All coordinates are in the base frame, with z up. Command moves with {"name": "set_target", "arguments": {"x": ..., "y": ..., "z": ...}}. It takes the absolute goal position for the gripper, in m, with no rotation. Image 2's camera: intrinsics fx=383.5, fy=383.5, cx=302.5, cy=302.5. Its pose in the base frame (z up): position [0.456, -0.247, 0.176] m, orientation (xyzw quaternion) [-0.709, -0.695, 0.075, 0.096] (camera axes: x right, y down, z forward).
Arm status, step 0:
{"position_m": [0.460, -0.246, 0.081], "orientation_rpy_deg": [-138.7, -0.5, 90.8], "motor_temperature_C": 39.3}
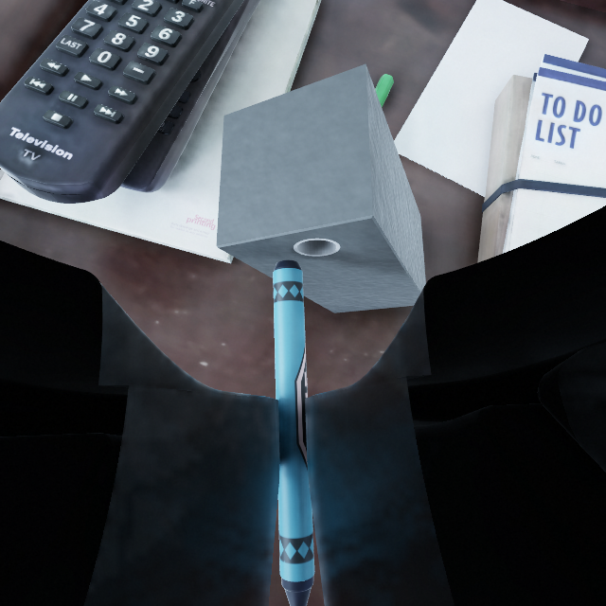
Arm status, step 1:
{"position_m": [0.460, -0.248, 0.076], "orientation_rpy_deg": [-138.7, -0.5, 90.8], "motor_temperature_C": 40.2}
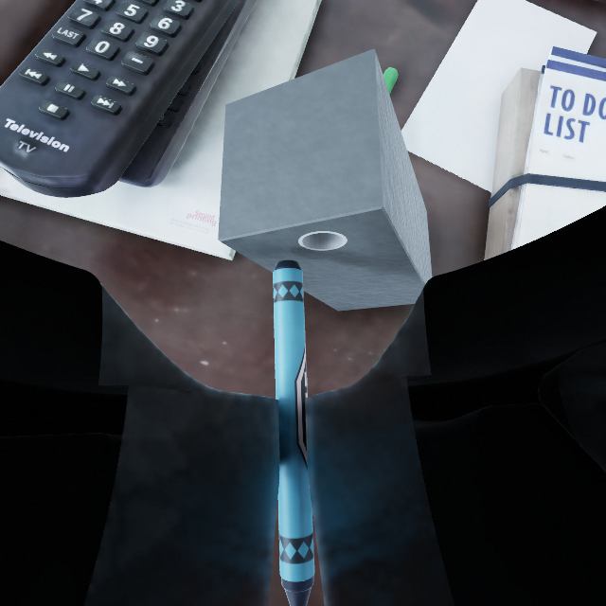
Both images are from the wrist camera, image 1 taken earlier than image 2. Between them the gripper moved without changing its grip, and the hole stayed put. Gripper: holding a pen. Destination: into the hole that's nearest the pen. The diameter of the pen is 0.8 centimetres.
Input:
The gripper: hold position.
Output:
{"name": "set_target", "arguments": {"x": 0.460, "y": -0.248, "z": 0.076}}
